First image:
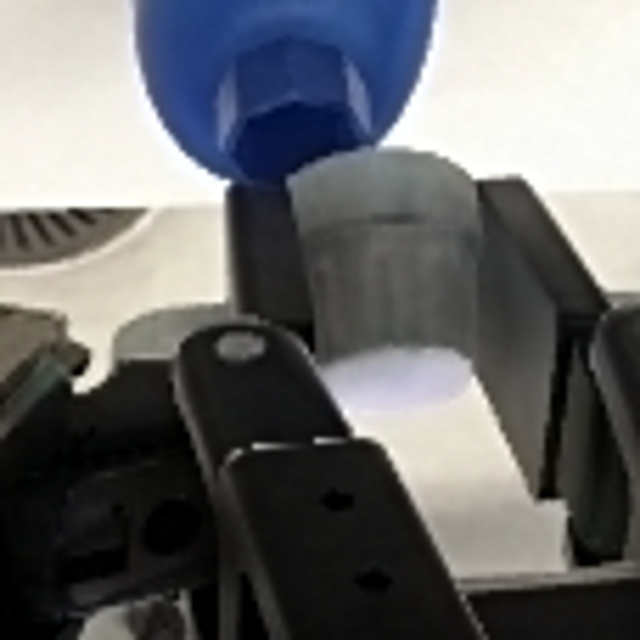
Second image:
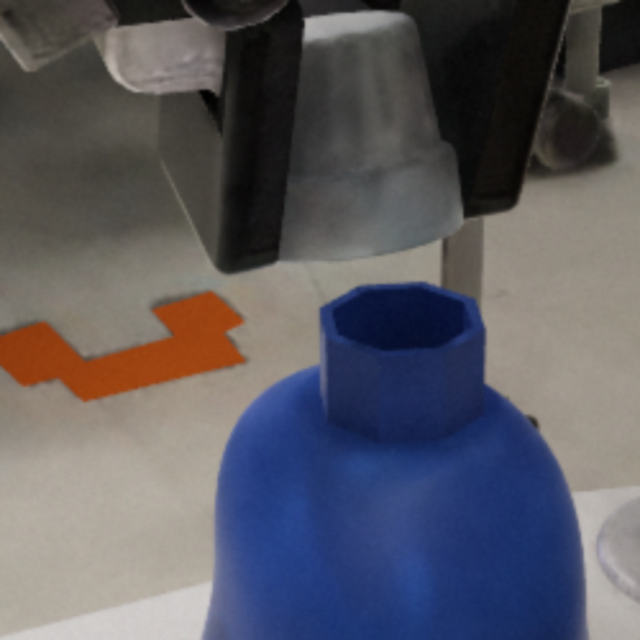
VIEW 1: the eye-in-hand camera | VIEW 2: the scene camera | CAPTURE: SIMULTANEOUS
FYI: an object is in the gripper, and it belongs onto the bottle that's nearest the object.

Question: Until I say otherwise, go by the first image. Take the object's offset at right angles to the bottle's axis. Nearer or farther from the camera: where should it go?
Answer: farther
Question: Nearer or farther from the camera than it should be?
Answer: nearer
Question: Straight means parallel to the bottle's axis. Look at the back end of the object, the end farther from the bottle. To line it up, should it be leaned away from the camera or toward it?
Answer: Toward it
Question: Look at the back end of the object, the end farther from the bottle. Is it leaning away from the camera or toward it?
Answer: Away
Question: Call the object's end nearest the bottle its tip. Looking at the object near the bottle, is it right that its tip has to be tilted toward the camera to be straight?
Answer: No
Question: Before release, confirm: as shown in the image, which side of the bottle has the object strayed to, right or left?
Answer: Right
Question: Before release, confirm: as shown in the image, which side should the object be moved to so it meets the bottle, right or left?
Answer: Left
